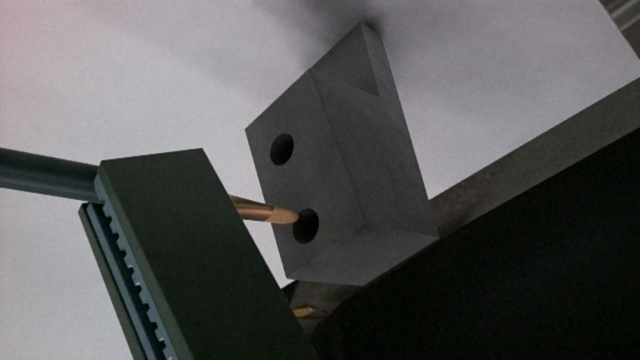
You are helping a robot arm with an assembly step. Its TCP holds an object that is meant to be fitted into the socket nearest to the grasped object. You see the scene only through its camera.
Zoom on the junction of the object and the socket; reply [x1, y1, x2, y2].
[220, 160, 330, 270]
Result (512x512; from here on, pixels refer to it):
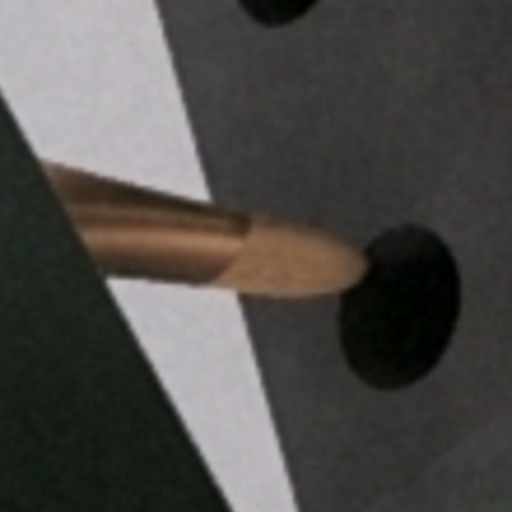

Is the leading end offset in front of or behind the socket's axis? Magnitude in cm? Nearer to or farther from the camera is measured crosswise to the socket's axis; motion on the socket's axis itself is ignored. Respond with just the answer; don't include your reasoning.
0.2 cm behind

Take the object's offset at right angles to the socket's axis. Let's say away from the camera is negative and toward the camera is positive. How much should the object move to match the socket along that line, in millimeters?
+2 mm

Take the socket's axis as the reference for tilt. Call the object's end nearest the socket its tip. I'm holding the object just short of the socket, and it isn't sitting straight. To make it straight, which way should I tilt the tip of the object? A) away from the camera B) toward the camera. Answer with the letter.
A

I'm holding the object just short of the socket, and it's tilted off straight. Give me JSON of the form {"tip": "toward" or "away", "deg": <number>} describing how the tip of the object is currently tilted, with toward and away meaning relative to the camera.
{"tip": "toward", "deg": 15.0}

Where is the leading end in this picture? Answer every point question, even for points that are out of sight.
(362, 273)

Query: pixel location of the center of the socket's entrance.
(398, 307)

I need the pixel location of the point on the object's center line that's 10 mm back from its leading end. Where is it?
(197, 245)

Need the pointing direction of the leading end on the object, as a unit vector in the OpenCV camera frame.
[0.85, 0.18, 0.50]

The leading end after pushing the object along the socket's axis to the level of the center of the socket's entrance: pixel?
(378, 276)

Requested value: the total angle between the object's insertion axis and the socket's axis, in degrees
15.0
